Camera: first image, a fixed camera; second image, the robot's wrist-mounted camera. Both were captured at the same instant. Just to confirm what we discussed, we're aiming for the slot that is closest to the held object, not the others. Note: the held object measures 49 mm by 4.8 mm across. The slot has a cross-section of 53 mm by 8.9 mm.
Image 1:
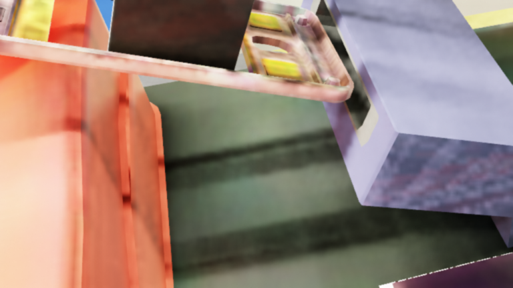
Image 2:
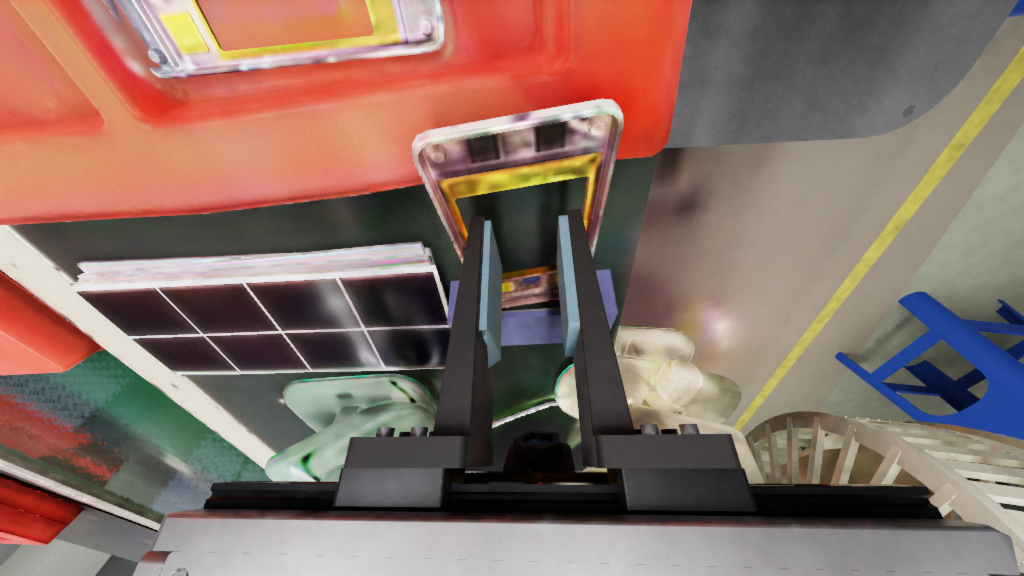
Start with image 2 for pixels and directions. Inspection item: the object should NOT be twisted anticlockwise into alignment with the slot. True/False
True
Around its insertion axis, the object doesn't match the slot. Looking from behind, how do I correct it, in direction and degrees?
Clockwise by 6.3°
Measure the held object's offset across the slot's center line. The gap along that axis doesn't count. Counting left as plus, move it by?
2.1 mm
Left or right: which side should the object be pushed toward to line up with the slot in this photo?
left
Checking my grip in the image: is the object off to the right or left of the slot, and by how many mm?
Right, 2.1 mm
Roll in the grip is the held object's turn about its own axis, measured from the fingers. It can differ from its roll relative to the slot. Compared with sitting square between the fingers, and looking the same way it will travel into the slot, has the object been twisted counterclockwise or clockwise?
counterclockwise
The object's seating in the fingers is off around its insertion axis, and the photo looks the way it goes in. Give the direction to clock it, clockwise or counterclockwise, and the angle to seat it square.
clockwise, 6.7°
